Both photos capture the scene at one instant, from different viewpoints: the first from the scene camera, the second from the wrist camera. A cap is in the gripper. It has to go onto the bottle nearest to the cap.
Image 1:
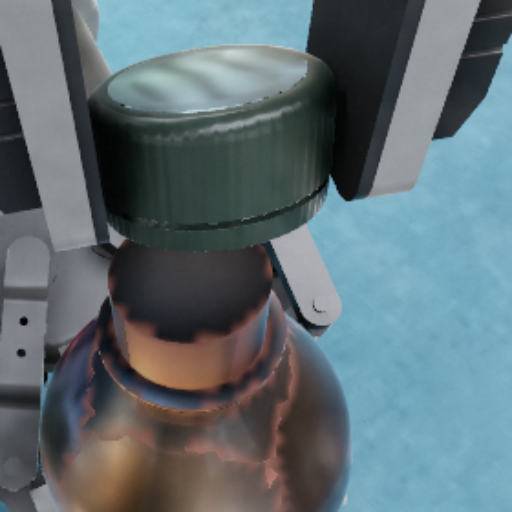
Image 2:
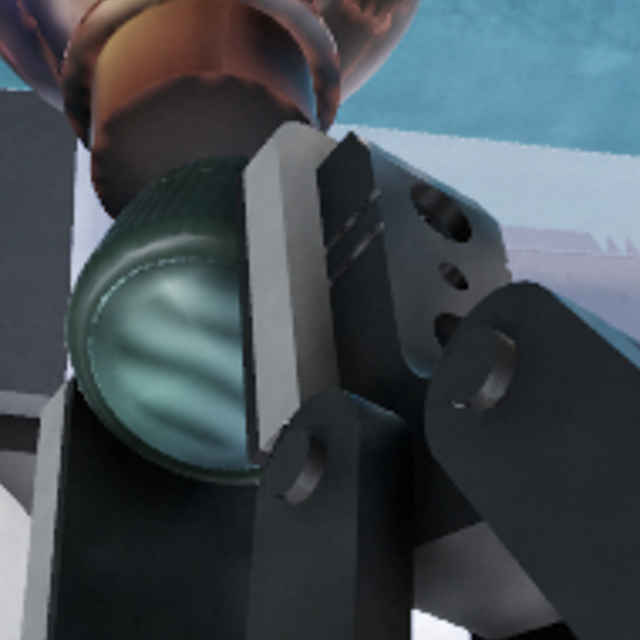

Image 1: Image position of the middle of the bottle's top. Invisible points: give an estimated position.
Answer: [188, 274]
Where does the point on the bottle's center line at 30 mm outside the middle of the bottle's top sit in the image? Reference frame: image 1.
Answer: [186, 120]
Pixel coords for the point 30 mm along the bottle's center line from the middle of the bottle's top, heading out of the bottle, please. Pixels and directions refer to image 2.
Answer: [215, 366]
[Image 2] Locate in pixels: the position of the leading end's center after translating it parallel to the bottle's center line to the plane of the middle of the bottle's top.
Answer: [242, 164]
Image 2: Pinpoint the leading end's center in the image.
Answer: [250, 283]
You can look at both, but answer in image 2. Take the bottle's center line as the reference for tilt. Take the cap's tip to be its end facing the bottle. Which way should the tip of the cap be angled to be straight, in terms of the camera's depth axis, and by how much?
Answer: Toward the camera, 12.6°
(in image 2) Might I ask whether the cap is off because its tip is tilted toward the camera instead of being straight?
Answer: No
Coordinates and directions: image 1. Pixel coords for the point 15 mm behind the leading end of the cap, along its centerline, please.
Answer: [205, 82]
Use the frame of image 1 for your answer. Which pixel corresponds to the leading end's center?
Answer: [211, 197]
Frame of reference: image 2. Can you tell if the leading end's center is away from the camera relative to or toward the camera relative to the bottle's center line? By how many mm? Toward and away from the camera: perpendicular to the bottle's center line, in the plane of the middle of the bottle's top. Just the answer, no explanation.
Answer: Toward, 0.4 mm
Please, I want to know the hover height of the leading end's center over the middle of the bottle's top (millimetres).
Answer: 19.1 mm
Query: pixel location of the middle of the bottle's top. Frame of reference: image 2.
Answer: [206, 169]
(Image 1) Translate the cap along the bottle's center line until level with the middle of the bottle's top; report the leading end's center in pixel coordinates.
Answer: [209, 286]
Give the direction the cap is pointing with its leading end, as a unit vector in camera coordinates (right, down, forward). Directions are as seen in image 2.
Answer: [0.21, -0.55, 0.81]
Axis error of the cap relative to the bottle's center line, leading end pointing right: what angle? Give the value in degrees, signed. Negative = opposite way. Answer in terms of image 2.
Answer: 15.9
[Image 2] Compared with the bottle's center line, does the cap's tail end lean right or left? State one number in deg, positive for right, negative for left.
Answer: -15.9
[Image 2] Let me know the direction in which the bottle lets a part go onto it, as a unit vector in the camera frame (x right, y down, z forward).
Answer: [-0.07, -0.73, 0.68]
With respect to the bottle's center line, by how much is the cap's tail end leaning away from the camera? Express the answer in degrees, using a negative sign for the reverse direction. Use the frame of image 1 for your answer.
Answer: 19.9
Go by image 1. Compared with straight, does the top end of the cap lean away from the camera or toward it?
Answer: away
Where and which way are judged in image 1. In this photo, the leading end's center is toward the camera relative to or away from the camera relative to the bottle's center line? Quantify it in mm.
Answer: Toward, 2.3 mm
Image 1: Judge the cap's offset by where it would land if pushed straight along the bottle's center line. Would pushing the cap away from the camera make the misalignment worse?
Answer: No
